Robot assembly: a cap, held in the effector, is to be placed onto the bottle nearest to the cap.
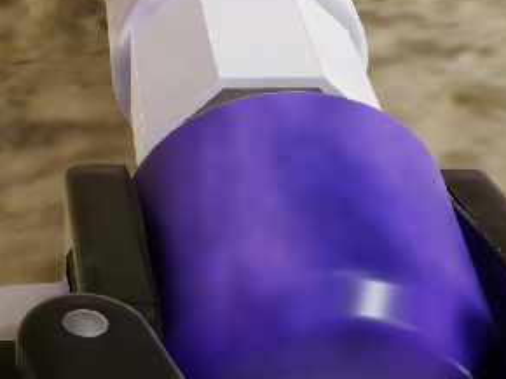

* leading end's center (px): [278, 204]
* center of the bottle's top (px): [268, 182]
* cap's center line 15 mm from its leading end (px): [303, 307]
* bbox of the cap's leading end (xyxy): [121, 84, 438, 309]
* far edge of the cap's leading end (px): [305, 307]
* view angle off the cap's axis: 46 deg
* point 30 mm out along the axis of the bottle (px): [313, 354]
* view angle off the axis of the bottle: 35 deg
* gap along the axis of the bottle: 7 mm
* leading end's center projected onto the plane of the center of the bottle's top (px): [268, 169]
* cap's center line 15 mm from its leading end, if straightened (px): [300, 288]

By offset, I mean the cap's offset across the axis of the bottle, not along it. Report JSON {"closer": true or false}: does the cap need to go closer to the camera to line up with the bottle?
{"closer": false}

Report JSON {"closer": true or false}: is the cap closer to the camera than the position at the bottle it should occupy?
{"closer": true}

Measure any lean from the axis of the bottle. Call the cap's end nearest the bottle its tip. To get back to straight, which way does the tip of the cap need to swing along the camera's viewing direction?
Away from the camera

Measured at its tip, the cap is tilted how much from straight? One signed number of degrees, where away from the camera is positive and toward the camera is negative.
-10°
